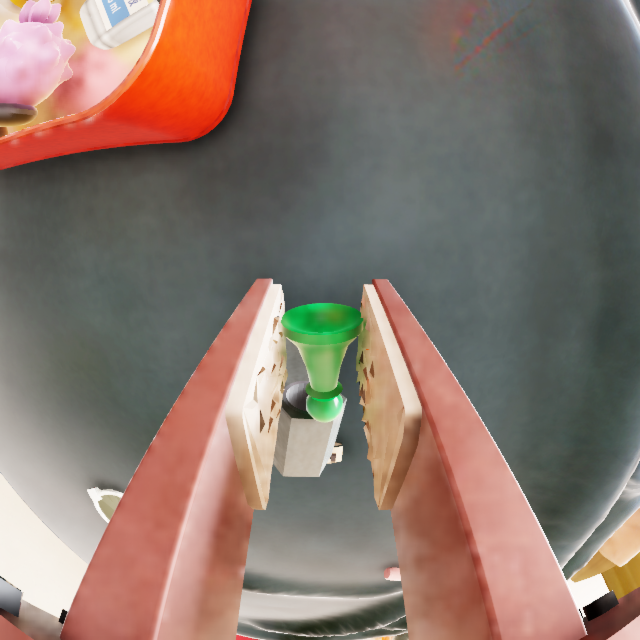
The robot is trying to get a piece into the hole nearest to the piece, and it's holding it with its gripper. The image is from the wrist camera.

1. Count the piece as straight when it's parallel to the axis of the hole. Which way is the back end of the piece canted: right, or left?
It's canted left.

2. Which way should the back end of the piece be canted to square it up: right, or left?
It should be canted right.

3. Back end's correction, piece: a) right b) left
a

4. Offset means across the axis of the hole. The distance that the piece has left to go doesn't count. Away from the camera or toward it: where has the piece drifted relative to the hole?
Toward it

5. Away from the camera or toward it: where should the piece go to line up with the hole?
Away from it

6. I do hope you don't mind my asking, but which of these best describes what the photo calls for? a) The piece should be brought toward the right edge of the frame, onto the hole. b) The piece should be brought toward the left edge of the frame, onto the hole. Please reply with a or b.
b

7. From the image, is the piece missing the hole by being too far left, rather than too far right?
No

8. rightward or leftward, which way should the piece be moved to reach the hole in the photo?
leftward
